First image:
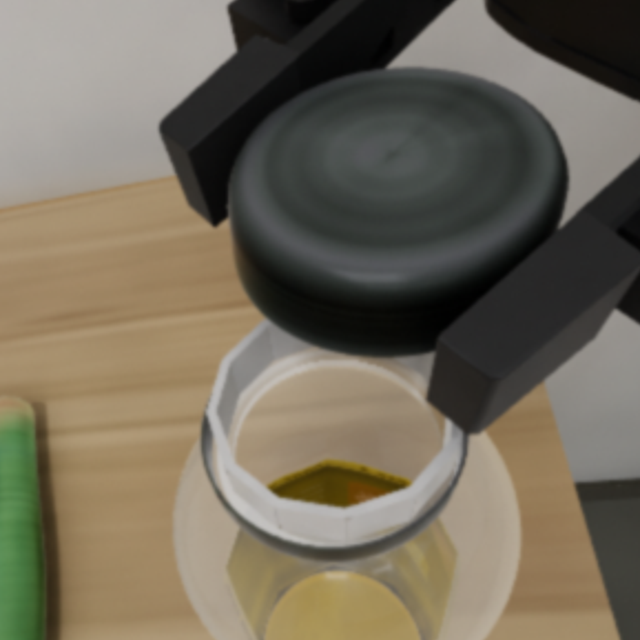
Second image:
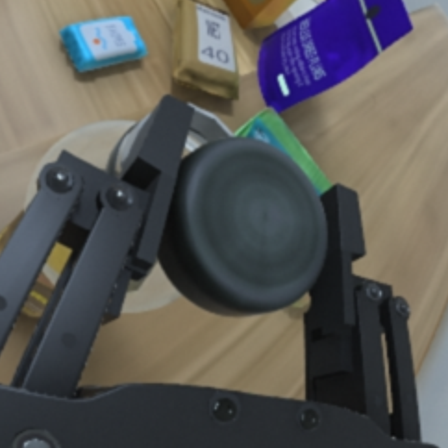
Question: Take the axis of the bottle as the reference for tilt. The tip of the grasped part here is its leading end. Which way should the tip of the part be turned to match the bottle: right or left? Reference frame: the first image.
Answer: Right
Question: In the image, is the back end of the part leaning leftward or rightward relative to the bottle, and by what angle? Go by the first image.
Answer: Rightward, 2°
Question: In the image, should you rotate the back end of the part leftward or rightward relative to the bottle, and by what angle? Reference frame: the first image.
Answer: Leftward, 2°
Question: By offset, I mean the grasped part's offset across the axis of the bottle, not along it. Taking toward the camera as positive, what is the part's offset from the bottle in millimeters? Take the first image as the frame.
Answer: -20.7 mm
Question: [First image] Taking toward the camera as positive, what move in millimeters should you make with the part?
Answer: 20.7 mm
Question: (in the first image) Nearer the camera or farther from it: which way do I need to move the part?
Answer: Nearer the camera.
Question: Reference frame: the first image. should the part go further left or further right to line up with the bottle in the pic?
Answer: further left
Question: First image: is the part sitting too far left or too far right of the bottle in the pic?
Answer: too far right
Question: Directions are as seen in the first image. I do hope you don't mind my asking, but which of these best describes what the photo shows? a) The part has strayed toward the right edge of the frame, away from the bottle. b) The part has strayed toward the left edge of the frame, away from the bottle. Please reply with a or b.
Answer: a
